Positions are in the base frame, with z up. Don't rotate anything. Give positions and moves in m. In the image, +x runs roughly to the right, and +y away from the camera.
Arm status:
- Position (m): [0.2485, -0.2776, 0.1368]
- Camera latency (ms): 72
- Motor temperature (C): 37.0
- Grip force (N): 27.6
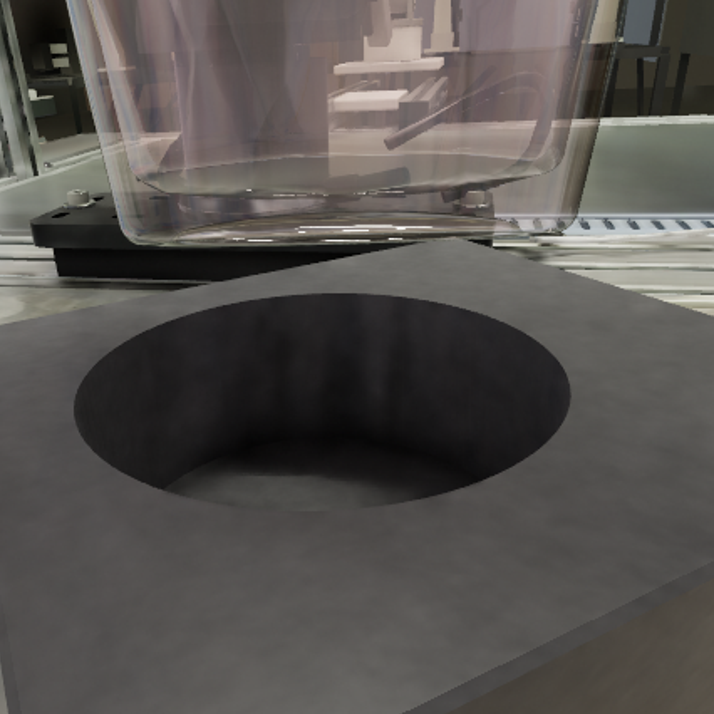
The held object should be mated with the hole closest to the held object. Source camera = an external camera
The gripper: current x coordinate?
0.2485 m
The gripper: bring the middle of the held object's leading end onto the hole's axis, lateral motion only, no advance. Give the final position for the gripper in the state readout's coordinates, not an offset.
[0.2441, -0.2780, 0.1368]
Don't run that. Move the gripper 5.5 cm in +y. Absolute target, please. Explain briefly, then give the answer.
Now at [0.2485, -0.2776, 0.1368]
Move by [0.0000, 0.0550, 0.0000]
x: 0.2485 + 0.0000 = 0.2485
y: -0.2776 + 0.0550 = -0.2226
z: 0.1368 + 0.0000 = 0.1368
So: [0.2485, -0.2226, 0.1368]
